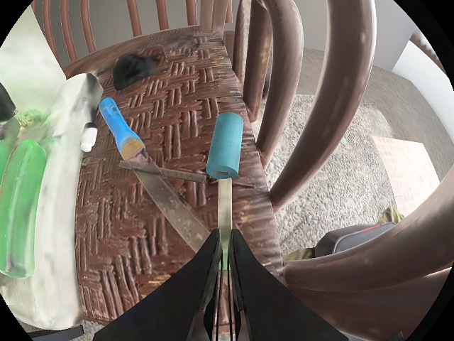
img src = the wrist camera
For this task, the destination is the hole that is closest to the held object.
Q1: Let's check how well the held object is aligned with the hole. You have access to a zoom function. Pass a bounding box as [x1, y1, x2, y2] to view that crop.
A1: [160, 140, 260, 240]
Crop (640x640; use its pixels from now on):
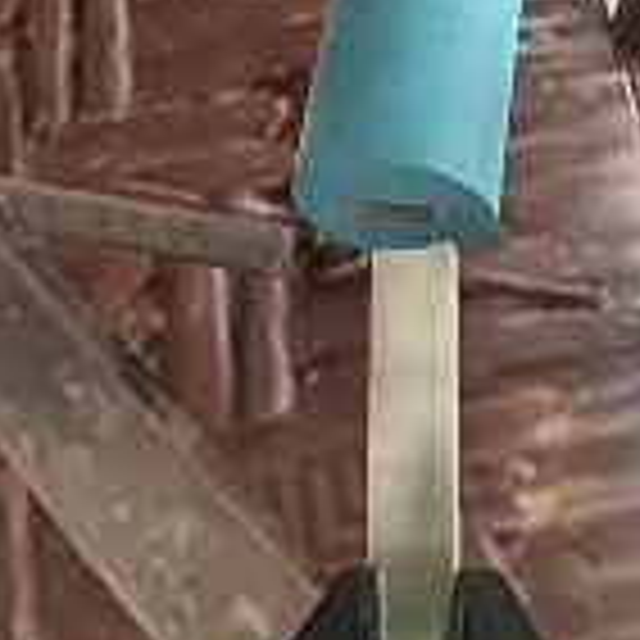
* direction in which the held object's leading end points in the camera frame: [0.00, -0.90, 0.45]
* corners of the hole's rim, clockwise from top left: [346, 196], [437, 206], [437, 223], [349, 213]
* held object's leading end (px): [414, 251]
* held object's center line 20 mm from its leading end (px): [413, 444]
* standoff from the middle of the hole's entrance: 3 mm

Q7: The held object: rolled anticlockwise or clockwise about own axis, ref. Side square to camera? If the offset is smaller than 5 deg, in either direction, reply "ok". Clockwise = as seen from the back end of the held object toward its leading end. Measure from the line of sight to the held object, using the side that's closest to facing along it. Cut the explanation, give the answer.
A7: anticlockwise
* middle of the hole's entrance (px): [392, 210]

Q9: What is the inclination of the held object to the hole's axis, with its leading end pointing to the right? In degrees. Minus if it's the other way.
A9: -7

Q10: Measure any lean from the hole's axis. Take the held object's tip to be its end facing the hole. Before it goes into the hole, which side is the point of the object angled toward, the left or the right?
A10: It's angled toward the left.
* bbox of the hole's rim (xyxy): [346, 196, 437, 223]
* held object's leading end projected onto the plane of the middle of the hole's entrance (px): [418, 223]
